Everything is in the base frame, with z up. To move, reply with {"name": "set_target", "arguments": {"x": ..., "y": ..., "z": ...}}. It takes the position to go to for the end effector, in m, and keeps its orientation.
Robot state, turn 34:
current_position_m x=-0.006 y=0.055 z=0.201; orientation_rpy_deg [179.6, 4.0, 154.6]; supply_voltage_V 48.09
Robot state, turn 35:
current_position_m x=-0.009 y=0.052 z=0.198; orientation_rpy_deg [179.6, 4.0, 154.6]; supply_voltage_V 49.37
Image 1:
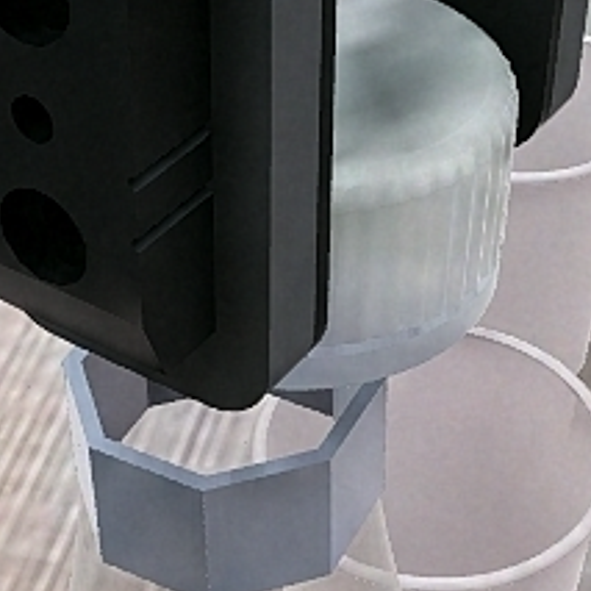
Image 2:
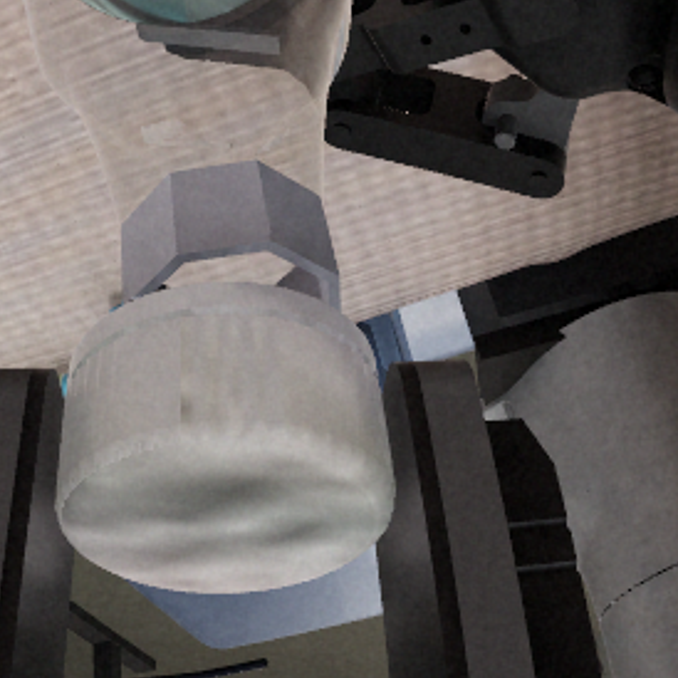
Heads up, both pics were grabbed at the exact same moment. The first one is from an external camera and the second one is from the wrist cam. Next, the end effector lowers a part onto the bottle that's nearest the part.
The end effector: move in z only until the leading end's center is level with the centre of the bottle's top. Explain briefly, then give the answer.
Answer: Now at x=-0.009 y=0.052 z=0.198
Move by x=0.000 y=0.000 z=-0.012
x: -0.009 + 0.000 = -0.009
y: 0.052 + 0.000 = 0.052
z: 0.198 - 0.012 = 0.186
Answer: {"name": "set_target", "arguments": {"x": -0.009, "y": 0.052, "z": 0.186}}

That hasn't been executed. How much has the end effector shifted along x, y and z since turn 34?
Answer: x=-0.003 y=-0.003 z=-0.003

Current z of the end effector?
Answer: 0.198 m
